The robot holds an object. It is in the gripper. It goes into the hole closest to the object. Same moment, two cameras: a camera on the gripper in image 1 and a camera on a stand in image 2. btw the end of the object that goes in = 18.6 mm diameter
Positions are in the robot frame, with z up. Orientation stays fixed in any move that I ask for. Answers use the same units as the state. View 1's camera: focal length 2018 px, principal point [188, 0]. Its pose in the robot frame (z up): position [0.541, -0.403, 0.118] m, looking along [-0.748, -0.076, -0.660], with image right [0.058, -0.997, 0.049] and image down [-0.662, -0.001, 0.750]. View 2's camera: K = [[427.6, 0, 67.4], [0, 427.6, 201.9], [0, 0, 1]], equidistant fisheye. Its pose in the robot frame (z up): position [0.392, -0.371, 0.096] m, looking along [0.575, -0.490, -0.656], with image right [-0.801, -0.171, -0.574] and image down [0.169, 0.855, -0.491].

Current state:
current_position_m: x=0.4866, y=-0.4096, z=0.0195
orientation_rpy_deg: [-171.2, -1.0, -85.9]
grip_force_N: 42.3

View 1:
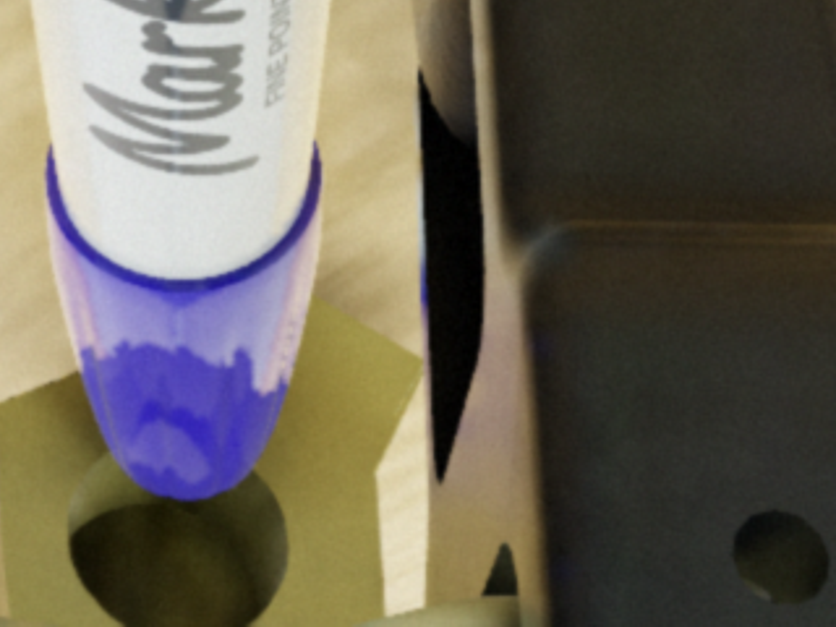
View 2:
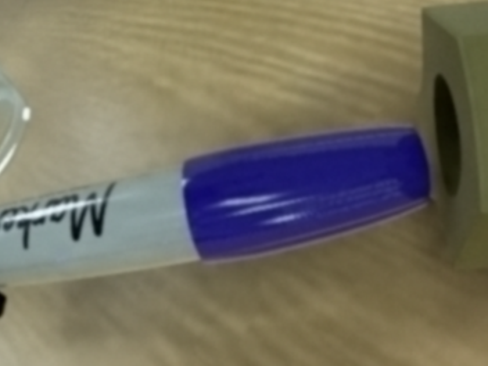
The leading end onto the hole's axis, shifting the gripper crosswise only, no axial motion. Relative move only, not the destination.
x=0.0000, y=0.0003, z=0.0085
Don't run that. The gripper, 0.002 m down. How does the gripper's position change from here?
x=0.0000, y=0.0000, z=-0.0020
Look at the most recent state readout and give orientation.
[-171.2, -1.0, -85.9]
